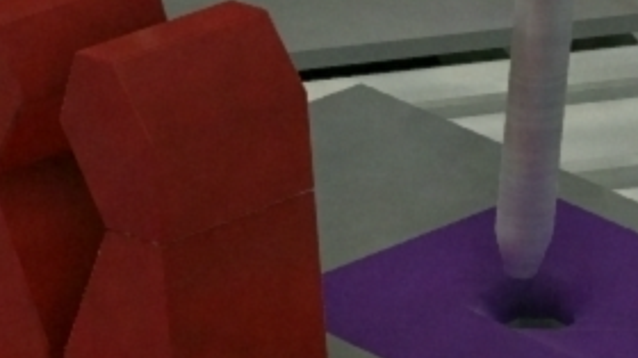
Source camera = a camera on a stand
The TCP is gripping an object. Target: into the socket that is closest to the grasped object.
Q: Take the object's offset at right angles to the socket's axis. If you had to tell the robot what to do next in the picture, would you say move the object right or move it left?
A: I'd say move it right.
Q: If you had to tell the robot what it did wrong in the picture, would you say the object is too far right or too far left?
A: I'd say it's too far left.
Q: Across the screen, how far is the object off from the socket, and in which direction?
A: 1.4 mm to the left
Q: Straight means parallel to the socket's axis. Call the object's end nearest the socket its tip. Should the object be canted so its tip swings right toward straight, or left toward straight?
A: Right
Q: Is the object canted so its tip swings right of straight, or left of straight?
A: Left
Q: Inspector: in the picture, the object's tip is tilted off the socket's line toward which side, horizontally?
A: Left
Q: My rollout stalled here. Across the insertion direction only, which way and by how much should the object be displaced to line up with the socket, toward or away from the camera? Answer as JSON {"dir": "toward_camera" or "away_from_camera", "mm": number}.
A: {"dir": "toward_camera", "mm": 2.7}
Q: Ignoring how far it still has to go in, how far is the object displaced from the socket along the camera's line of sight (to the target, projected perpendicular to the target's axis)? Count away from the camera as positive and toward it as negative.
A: +2.7 mm
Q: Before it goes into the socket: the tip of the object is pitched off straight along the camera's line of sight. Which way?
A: Toward the lens
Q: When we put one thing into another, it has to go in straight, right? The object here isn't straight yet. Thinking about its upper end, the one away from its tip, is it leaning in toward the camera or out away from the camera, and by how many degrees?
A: Out away from the camera, 3.6 degrees.
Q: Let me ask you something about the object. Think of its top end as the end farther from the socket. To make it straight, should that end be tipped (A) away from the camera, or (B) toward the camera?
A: B
